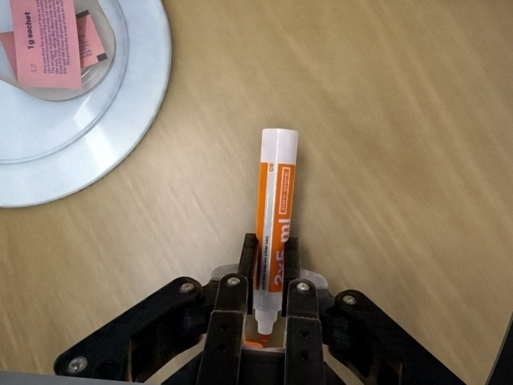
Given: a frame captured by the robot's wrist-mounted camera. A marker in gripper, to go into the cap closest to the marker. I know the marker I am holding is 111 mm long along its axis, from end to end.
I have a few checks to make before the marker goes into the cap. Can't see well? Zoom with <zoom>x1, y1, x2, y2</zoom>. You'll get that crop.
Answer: <zoom>220, 260, 320, 360</zoom>
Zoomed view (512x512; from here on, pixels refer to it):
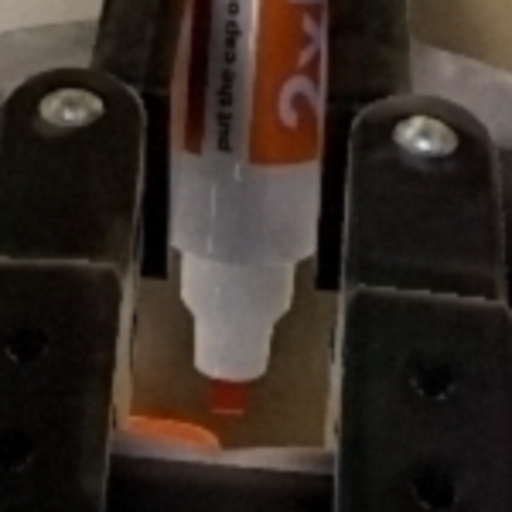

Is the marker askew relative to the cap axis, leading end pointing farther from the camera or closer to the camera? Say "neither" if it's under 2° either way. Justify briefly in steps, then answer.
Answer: If it were straight, the marker would be seen about 78° from end-on
It's seen about 66° from end-on
Its back end leans 78 - 66 = 12° closer to the camera, so its leading end points farther from the camera
Final answer: Farther

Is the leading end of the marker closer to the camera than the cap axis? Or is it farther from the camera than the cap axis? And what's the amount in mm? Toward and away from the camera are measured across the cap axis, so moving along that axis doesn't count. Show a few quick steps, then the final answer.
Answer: Leading end at (226, 418), cap at (147, 434)
Gap along the axis ≈ 2.7 mm
Pushed straight in, it lands at (224, 446)
Its miss has a component of 5.6 px closer to the camera
Scale that way ≈ 2.32 px/mm
Offset = 5.6 / 2.32 = 2.4 mm
Final answer: Closer, 2.4 mm
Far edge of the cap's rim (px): (149, 420)
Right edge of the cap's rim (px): (209, 439)
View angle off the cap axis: 77°
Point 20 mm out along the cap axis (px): (163, 236)
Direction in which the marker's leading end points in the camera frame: [-0.08, 1.00, 0.05]
